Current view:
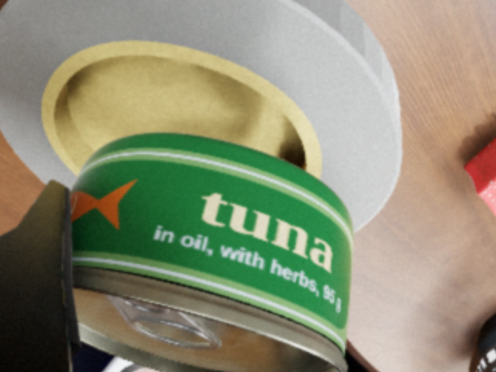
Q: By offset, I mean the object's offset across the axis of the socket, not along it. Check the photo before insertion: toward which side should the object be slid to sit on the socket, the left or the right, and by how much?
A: The left, 15 mm
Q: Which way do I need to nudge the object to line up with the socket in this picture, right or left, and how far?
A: Left, 15 mm
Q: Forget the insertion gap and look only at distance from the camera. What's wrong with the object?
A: Too close to the camera.
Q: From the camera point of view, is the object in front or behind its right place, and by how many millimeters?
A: In front, 7 mm
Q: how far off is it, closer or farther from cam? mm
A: closer, 7 mm
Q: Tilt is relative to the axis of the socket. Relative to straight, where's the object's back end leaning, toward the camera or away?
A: It's leaning away from the camera.
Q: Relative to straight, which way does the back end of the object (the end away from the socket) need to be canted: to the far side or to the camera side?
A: Camera side
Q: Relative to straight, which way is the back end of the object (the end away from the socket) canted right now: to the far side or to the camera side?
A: Far side
